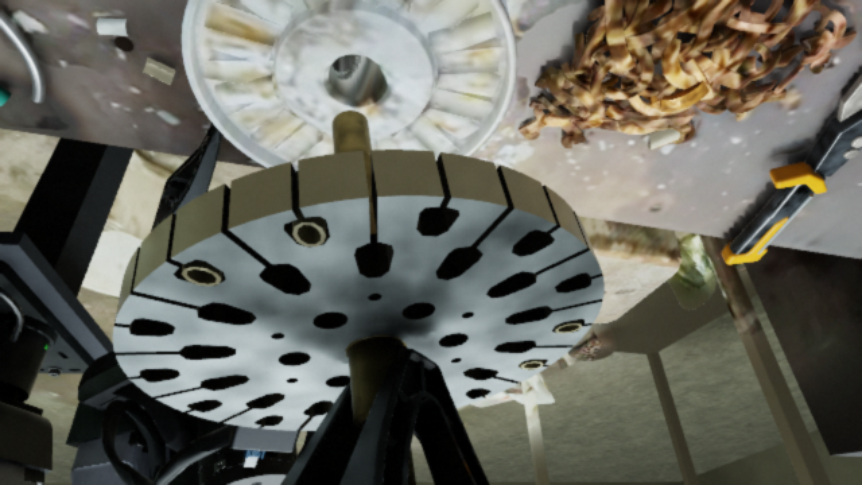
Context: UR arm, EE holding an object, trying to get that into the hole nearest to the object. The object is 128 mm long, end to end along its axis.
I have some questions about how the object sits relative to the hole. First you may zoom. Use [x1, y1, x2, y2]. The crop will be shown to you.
[220, 0, 480, 260]
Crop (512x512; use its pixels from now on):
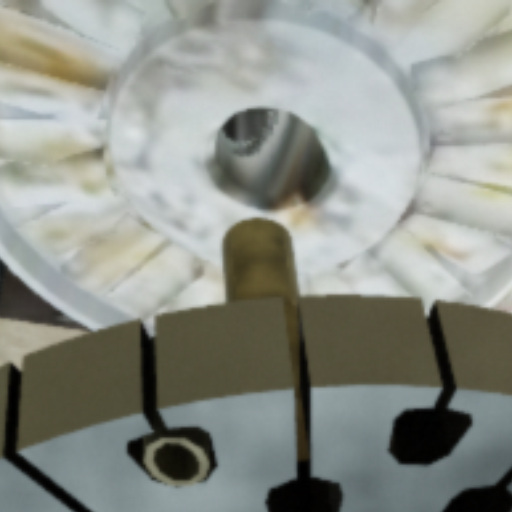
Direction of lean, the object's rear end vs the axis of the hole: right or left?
right
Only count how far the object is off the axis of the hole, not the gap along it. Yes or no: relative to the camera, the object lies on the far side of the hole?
No
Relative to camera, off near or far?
Near
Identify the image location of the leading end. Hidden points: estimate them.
x=257, y=244
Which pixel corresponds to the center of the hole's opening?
x=267, y=161
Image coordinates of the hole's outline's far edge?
x=264, y=208
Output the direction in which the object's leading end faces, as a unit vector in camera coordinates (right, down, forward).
[-0.16, -0.80, 0.58]
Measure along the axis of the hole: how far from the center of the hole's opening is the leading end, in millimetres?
33.4 mm
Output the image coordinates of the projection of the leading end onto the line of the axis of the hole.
x=260, y=273
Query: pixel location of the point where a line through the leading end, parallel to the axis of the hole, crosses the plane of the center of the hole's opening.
x=264, y=132
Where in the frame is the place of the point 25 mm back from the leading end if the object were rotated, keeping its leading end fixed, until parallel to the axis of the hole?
x=250, y=343
